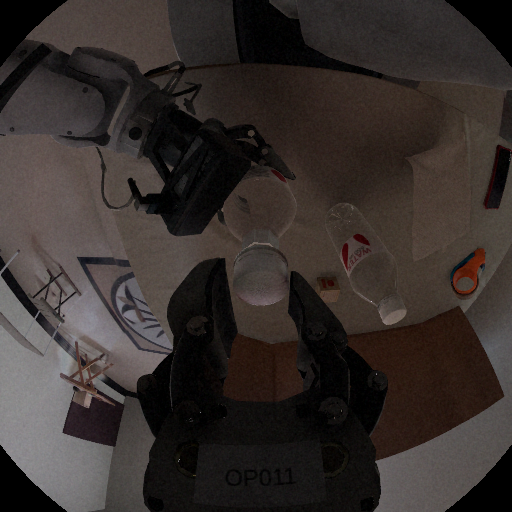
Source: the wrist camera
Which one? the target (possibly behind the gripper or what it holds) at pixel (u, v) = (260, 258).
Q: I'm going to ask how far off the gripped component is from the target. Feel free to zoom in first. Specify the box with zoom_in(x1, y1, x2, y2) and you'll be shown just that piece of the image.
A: zoom_in(230, 200, 340, 310)
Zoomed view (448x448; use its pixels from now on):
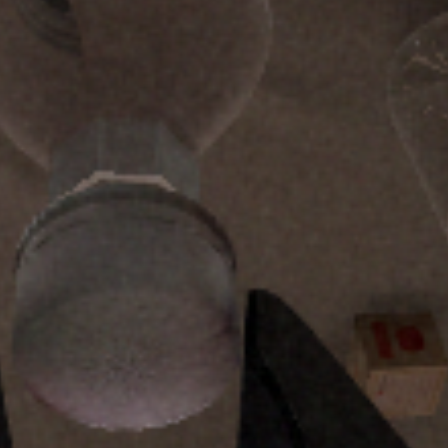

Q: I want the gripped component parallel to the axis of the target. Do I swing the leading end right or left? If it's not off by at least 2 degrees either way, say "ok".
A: ok

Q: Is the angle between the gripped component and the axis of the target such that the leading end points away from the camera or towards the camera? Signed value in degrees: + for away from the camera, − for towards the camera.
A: -2

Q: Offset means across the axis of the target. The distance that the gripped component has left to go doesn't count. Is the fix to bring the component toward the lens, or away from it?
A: Away from the lens, 5 mm.

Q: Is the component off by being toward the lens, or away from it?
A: Toward the lens, 5 mm.
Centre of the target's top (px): (122, 236)
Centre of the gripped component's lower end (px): (125, 270)
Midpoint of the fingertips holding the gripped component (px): (125, 305)
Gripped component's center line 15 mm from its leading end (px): (125, 344)
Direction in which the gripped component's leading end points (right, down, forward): [0.01, -0.66, 0.75]
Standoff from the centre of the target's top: 14 mm
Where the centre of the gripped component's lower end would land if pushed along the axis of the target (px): (125, 213)
